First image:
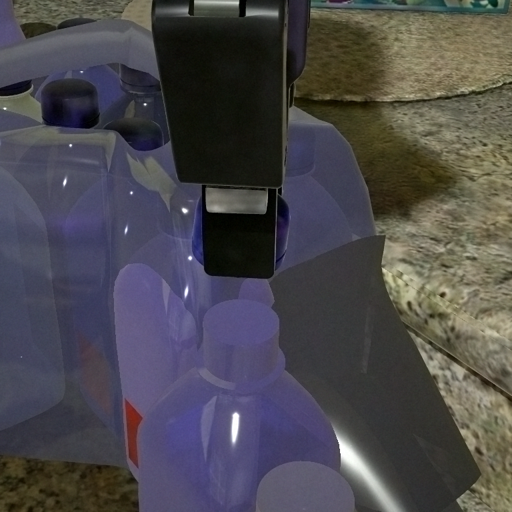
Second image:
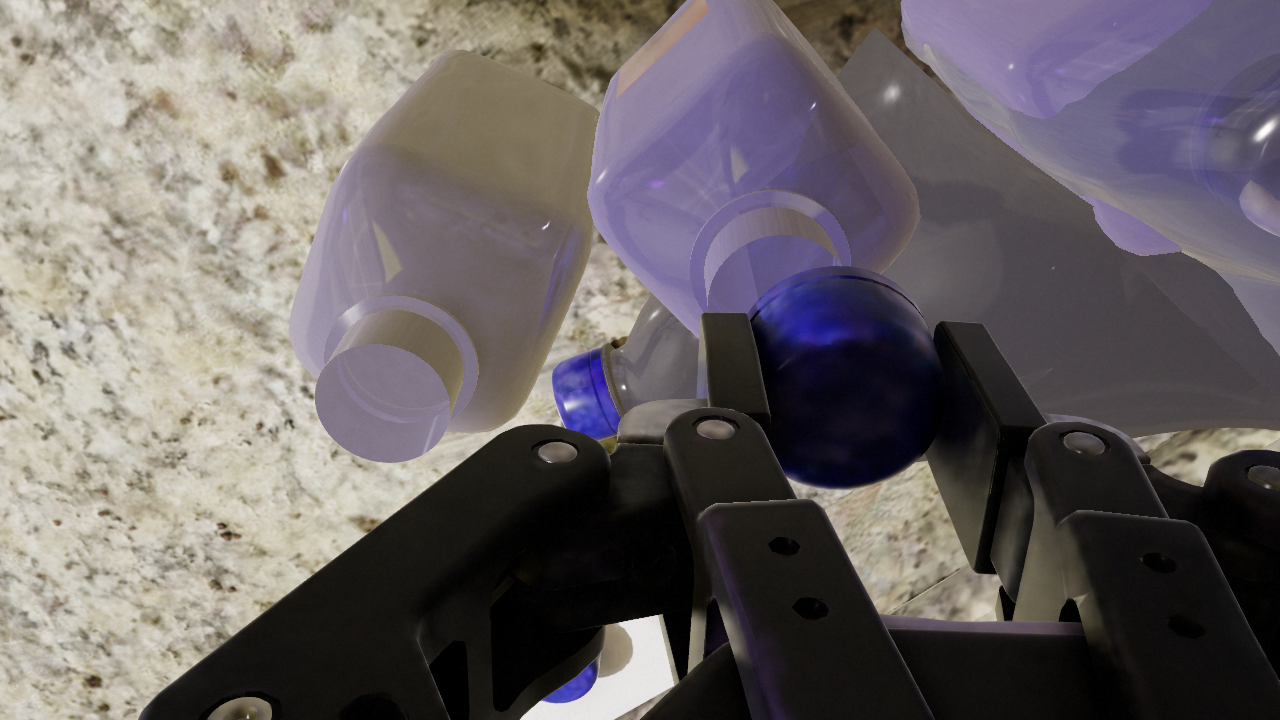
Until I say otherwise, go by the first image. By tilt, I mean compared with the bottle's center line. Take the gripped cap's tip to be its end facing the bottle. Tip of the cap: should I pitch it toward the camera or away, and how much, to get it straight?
Toward, 2°
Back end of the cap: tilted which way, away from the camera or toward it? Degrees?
Toward the camera, 2°
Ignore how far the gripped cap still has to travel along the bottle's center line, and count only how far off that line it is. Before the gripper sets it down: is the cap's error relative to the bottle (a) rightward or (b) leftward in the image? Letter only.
b
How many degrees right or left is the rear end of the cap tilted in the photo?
5° right.
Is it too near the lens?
No
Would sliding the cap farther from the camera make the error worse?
Yes
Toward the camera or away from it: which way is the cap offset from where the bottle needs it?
Away
